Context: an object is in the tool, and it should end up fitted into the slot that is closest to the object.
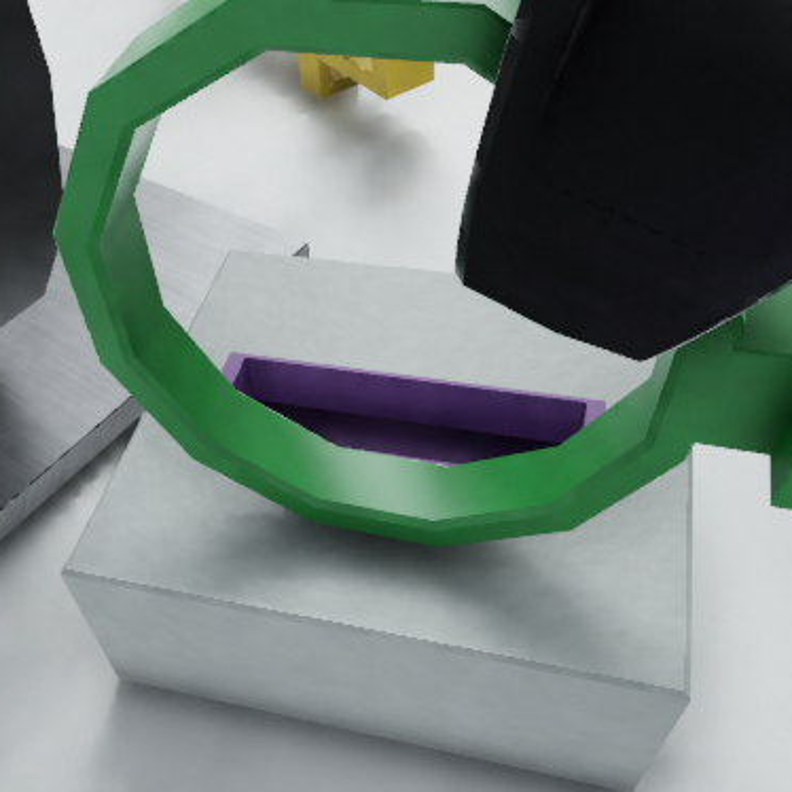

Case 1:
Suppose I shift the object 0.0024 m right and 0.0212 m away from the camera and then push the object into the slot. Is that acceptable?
Yes. It's already straight, so go ahead.
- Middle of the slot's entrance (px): [398, 414]
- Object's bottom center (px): [383, 503]
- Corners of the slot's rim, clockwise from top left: [244, 357], [587, 402], [578, 482], [213, 427]
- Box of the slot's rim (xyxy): [213, 357, 587, 482]
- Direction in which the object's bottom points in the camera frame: [0.07, 0.60, 0.80]
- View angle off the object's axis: 37°
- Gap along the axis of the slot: 0.0033 m
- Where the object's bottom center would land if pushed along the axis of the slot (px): [383, 516]
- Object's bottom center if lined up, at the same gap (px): [398, 400]
